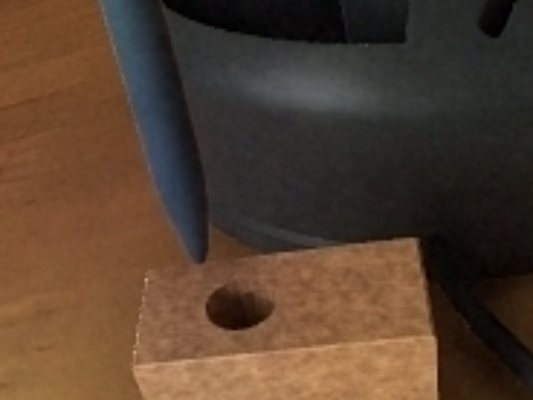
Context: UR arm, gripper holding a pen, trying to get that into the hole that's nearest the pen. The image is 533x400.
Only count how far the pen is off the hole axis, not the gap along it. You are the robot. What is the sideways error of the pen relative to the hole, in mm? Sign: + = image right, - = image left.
-4.6 mm

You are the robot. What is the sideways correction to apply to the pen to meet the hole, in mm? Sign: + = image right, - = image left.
+4.6 mm

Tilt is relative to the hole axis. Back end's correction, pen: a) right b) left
b

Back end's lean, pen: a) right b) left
a

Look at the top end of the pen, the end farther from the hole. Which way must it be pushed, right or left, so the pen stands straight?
Left

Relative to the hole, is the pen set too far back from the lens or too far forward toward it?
Too far back from the lens, 10.0 mm.

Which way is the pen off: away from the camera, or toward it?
away

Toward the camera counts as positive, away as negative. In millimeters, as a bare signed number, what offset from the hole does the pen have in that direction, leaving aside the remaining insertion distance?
-10.0
